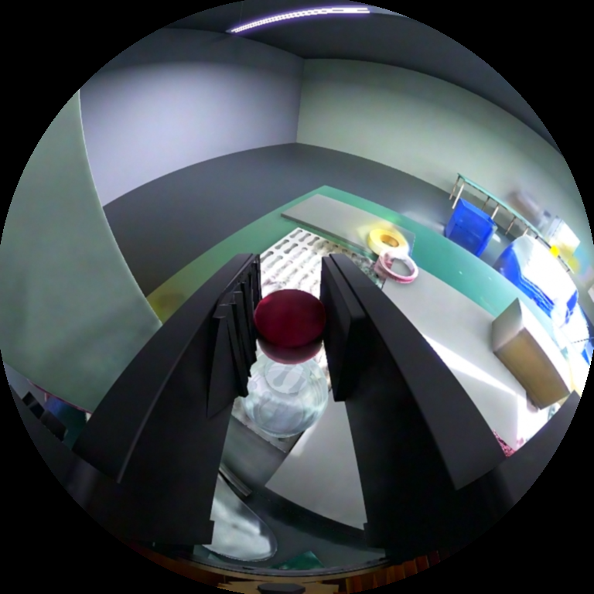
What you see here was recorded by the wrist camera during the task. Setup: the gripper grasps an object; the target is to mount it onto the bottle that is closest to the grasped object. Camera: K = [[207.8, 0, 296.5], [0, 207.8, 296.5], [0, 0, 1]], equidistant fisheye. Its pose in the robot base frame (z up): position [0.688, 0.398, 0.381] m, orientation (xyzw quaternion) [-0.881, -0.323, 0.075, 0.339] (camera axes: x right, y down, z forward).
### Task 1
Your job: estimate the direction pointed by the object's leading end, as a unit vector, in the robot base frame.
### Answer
[0.07, 0.02, -1.00]
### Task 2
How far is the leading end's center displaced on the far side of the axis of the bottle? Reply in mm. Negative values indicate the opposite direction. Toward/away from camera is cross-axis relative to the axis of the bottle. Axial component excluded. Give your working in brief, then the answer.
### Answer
Leading end at (290, 335), bottle at (287, 371)
Gap along the axis ≈ 25.8 mm
Pushed straight on, it lands at (287, 361)
Its miss has a component of 10.3 px farther from the camera
Scale that way ≈ 1.88 px/mm
Offset = 10.3 / 1.88 = 5.5 mm
=> +5.5
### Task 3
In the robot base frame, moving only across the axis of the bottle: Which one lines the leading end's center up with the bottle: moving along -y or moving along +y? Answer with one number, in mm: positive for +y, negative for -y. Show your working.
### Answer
Move right ≈ 0.8 mm, along [0.84, 0.54, 0.00]
Move farther from the camera ≈ -5.5 mm, along [-0.54, 0.84, 0.00]
y: 0.8 × 0.54 + -5.5 × 0.84 = -4.2 mm
=> -4.2
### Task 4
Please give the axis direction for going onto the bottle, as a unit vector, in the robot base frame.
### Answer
[0.00, 0.00, -1.00]
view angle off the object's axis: 31°
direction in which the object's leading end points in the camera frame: [-0.02, 0.67, 0.74]
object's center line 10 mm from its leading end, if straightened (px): (292, 321)
